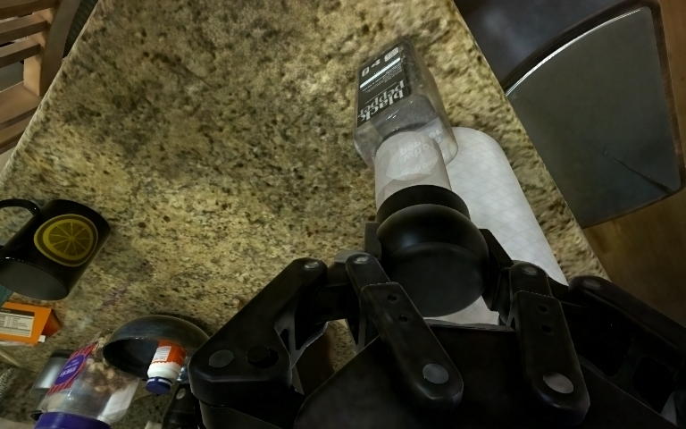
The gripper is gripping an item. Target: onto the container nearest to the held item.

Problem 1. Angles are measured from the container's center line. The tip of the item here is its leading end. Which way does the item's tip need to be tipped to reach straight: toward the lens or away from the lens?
Toward the lens, by 6°.

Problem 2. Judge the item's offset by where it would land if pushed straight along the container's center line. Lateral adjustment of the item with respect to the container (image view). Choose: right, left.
Left

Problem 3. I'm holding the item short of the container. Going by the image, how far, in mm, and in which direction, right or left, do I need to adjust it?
2 mm, left
